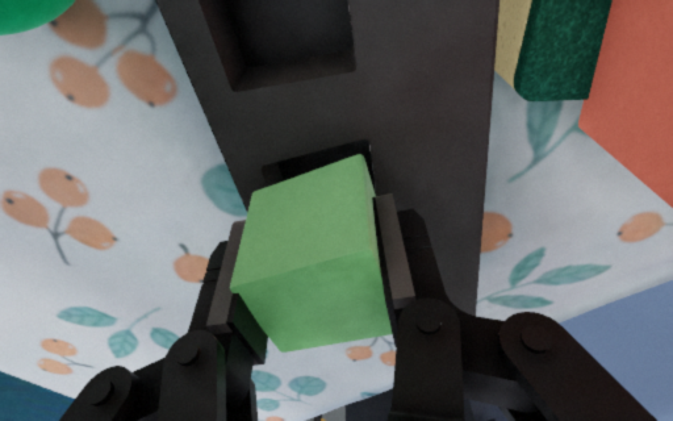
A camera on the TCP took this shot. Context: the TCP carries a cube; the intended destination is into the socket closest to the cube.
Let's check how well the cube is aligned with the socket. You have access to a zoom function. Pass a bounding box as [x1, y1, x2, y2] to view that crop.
[140, 70, 450, 380]
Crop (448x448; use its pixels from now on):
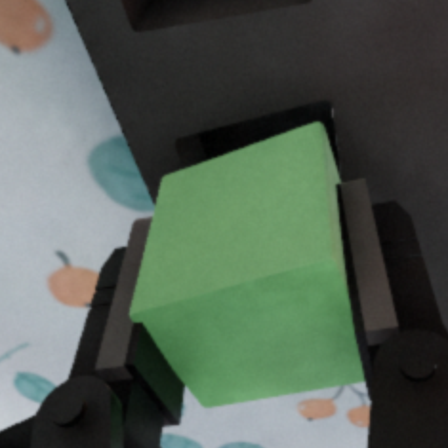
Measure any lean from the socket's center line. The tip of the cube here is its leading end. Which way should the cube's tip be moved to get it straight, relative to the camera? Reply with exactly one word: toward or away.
away
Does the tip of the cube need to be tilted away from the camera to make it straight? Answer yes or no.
yes
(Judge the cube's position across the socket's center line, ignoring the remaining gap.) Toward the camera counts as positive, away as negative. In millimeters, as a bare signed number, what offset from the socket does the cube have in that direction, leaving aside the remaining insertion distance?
2
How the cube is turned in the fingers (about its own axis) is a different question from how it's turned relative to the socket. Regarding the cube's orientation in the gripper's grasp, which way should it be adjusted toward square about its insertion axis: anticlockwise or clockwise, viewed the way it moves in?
Clockwise
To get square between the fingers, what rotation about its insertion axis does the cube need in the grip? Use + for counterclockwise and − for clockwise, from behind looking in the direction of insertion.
-5°
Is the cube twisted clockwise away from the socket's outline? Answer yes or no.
No
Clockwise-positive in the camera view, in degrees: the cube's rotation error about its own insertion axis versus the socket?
-6°
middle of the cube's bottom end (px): (263, 205)
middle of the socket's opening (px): (265, 180)
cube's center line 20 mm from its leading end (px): (262, 269)
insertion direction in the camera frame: [-0.01, -0.62, 0.78]
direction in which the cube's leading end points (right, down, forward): [-0.02, -0.66, 0.75]
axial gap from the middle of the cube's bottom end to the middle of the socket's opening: 12 mm
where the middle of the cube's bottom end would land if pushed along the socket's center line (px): (264, 174)
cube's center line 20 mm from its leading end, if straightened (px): (261, 266)
